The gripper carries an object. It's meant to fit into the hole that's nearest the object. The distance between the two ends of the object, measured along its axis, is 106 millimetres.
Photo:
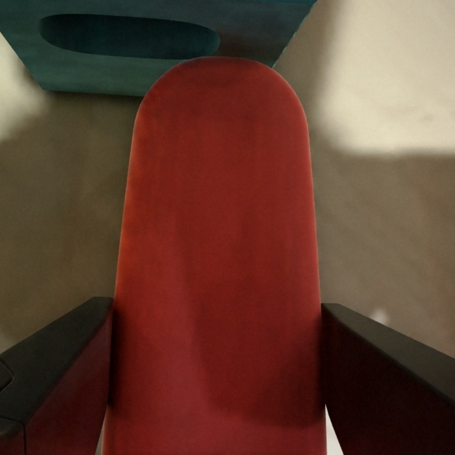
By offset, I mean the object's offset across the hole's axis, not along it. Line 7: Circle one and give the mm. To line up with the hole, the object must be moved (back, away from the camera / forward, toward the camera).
Forward, toward the camera, 2 mm
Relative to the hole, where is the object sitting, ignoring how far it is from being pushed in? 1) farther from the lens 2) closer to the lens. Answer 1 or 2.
1
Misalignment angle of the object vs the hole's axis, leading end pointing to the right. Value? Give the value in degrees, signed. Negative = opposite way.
-1
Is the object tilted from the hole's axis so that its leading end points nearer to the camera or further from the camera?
Further
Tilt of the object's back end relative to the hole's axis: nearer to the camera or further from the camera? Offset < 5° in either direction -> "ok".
ok
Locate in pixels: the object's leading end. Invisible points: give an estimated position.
(221, 64)
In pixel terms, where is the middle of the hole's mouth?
(129, 38)
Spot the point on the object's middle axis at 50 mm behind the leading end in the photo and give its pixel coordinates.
(216, 313)
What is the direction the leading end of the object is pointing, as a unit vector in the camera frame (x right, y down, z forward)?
[0.03, -0.99, 0.12]
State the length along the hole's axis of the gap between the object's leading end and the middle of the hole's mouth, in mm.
3 mm
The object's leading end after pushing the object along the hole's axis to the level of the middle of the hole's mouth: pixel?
(222, 47)
